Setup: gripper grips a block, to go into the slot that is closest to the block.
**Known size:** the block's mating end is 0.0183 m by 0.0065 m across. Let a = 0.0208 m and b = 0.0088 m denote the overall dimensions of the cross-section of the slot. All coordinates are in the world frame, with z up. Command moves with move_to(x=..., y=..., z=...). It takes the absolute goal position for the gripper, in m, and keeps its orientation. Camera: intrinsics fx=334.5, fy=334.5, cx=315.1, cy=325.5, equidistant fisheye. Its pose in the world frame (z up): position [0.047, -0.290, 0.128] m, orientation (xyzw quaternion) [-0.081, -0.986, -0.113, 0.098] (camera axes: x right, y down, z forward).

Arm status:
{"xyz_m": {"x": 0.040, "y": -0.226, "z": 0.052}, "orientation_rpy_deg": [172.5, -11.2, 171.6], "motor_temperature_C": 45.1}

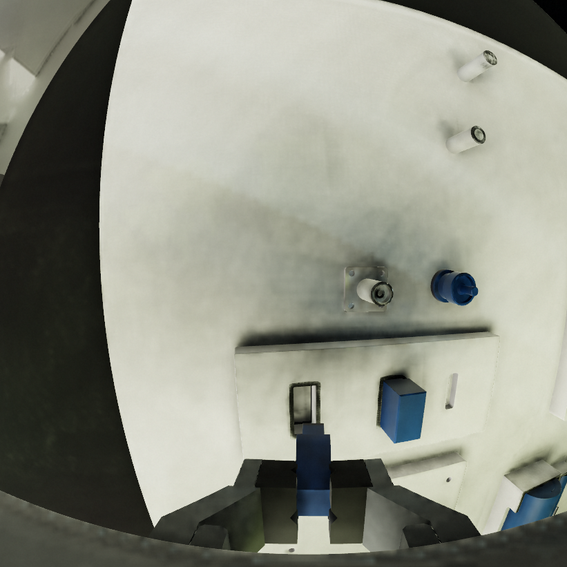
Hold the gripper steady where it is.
move_to(x=0.040, y=-0.226, z=0.052)
